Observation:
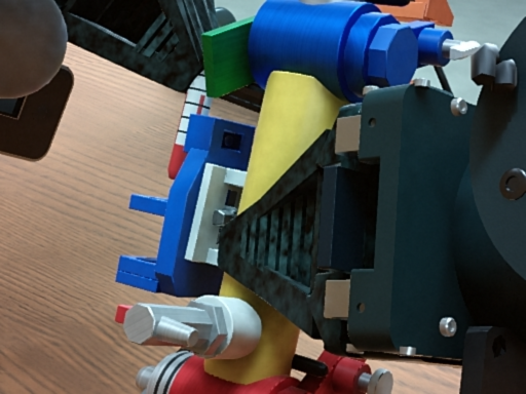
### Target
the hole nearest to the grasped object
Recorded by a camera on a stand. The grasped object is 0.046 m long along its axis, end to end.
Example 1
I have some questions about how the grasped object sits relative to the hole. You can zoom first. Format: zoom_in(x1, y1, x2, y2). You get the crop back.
zoom_in(100, 90, 250, 240)
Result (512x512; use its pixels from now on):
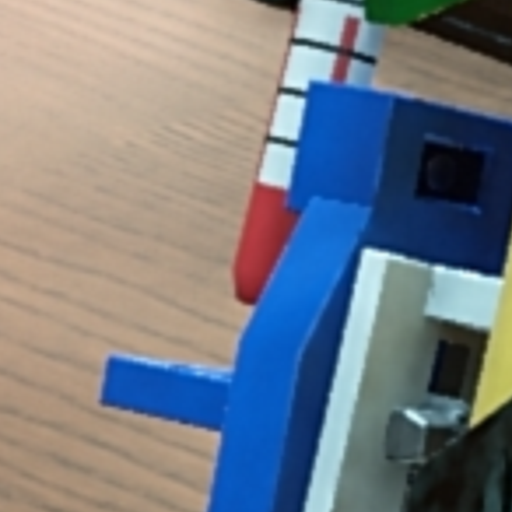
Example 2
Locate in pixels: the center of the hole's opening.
(216, 374)
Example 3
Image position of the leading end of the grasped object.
(268, 309)
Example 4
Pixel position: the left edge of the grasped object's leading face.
(230, 300)
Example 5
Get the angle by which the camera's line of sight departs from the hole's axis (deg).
88
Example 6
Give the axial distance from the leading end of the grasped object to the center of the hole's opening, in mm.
7.2
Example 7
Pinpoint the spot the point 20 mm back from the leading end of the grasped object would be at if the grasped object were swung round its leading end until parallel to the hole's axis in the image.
(307, 112)
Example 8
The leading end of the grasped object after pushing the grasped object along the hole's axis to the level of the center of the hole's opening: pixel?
(254, 380)
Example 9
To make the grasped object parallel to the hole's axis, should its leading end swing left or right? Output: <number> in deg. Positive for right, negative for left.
3
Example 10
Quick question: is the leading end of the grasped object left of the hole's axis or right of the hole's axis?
right
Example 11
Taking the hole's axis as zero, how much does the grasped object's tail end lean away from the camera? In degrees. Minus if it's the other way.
2
